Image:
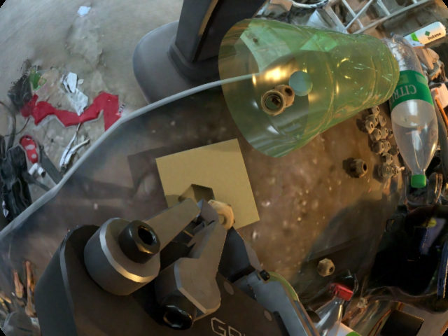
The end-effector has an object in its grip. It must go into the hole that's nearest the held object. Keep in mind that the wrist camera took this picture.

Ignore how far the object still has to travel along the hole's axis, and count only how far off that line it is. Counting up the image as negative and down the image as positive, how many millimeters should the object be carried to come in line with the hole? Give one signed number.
-9.8 mm

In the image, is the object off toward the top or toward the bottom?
Bottom

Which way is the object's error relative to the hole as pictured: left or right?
Right

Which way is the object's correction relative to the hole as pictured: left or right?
Left

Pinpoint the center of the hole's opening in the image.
(197, 202)

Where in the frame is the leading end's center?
(215, 216)

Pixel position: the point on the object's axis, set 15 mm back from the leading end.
(219, 220)

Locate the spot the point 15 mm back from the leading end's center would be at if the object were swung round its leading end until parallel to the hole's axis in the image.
(219, 219)

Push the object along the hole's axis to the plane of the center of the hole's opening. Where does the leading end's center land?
(213, 214)
